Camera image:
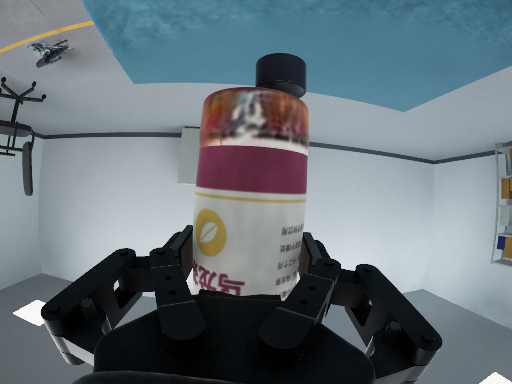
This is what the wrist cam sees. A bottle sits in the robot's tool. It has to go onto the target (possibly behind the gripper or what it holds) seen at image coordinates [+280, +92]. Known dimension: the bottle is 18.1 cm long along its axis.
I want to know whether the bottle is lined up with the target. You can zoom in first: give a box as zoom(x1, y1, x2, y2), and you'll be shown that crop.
zoom(110, 10, 370, 270)
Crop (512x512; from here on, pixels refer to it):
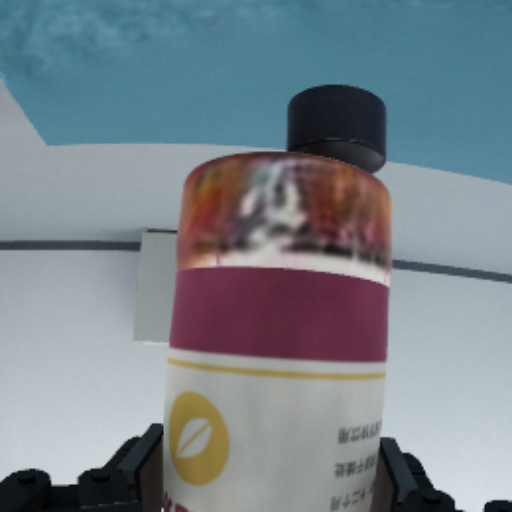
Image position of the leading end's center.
(287, 182)
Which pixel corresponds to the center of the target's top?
(336, 162)
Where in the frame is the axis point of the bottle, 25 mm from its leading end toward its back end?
(281, 261)
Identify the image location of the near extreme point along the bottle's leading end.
(283, 146)
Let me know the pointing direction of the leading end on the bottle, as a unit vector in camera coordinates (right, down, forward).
[0.07, -1.00, -0.05]
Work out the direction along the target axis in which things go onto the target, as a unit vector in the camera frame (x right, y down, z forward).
[0.06, -1.00, 0.02]
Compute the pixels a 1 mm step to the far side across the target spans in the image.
1.4
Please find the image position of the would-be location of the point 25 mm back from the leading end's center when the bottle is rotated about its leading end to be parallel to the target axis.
(283, 260)
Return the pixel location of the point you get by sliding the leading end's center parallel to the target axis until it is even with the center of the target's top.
(288, 166)
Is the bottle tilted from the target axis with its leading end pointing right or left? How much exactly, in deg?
1° right
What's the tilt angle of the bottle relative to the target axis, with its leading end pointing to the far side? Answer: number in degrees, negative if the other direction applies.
-4
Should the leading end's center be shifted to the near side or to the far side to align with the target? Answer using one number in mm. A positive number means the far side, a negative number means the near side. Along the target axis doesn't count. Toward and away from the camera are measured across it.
-5.0
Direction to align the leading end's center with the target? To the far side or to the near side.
near side
